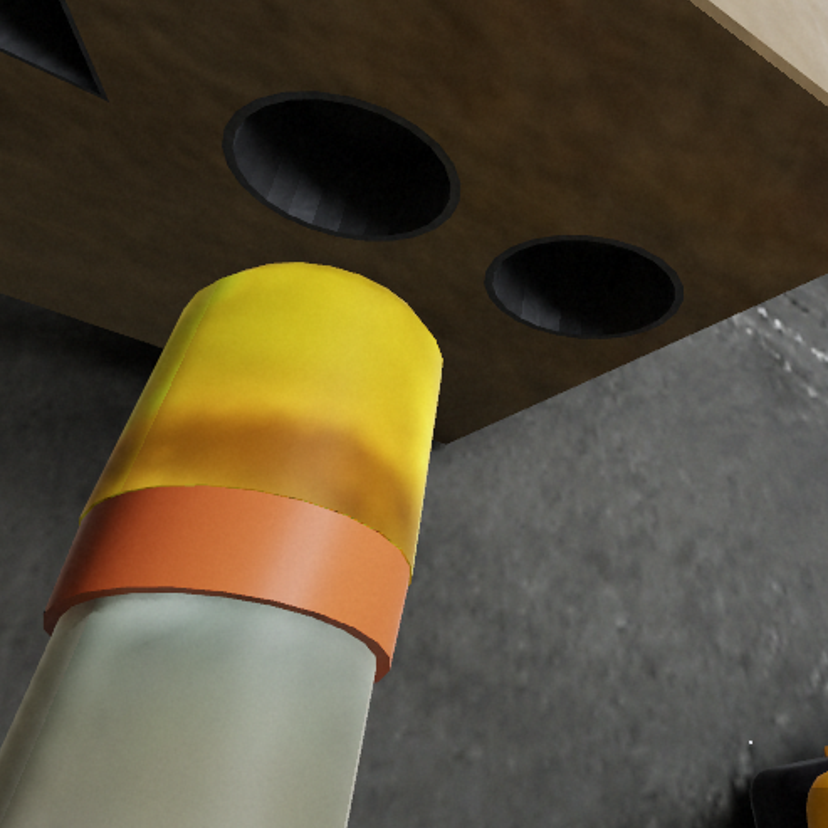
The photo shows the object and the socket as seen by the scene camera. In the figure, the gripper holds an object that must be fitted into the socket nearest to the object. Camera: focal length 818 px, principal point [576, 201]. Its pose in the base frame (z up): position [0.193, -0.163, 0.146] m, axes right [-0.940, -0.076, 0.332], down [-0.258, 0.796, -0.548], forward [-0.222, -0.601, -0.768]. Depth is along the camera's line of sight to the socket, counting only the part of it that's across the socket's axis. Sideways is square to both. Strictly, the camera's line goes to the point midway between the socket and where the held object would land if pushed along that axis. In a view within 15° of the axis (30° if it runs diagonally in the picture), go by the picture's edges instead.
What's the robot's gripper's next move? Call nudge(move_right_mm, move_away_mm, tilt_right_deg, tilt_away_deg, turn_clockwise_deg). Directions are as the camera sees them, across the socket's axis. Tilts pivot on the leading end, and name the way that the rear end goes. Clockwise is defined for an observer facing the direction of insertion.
nudge(-2.9, 6.6, 1, 9, 0)
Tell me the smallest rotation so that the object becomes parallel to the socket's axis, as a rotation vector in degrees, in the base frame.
[-9, 0, 0]
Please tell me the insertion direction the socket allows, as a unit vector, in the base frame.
[0.00, -1.00, 0.00]
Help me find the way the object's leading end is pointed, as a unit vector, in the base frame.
[0.00, -0.99, -0.15]
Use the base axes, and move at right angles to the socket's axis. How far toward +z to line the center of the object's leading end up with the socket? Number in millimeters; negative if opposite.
-6.4
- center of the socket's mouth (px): [343, 174]
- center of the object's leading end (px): [321, 331]
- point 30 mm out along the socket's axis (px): [279, 376]
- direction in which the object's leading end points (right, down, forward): [0.03, -0.70, 0.71]
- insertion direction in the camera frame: [0.08, -0.80, 0.60]
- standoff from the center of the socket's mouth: 26.5 mm
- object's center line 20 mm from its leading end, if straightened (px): [267, 513]
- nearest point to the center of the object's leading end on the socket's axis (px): [288, 348]
